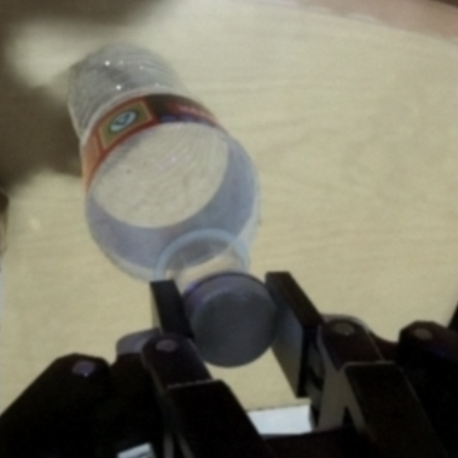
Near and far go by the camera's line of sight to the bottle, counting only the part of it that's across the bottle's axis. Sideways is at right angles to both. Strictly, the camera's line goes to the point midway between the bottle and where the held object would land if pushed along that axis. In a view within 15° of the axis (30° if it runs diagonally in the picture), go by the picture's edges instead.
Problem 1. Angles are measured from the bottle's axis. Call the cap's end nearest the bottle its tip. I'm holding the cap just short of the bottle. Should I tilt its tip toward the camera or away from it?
Toward the camera.
